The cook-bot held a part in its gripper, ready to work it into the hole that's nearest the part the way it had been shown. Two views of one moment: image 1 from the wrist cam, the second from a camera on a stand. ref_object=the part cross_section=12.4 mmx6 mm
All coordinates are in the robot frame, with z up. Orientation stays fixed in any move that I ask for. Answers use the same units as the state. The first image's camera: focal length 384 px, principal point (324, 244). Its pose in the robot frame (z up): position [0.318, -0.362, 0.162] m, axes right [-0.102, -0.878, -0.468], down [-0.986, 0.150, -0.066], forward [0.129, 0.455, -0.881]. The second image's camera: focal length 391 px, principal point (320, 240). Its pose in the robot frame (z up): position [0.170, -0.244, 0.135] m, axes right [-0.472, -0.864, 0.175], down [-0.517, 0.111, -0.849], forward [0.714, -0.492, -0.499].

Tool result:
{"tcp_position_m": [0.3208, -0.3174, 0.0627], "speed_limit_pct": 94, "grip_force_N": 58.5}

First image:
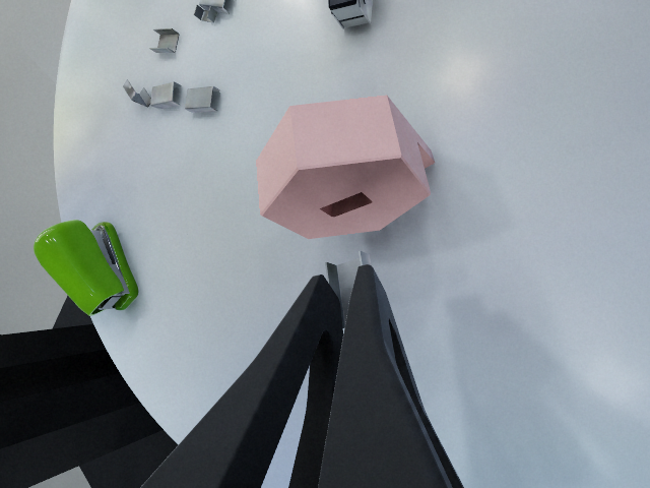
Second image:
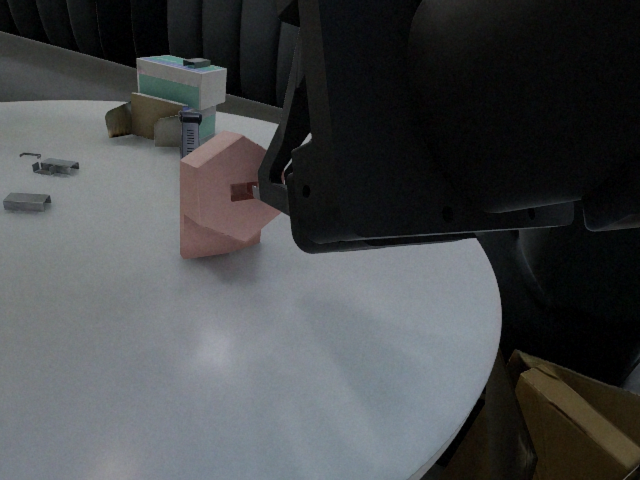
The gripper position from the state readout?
[0.3208, -0.3174, 0.0627]
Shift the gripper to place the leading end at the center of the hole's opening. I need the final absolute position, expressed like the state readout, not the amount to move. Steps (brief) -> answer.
Now at [0.3208, -0.3174, 0.0627]
Move by [0.0183, 0.0027, -0.0098]
x: 0.3208 + 0.0183 = 0.3391
y: -0.3174 + 0.0027 = -0.3147
z: 0.0627 - 0.0098 = 0.0529
=> [0.3391, -0.3147, 0.0529]
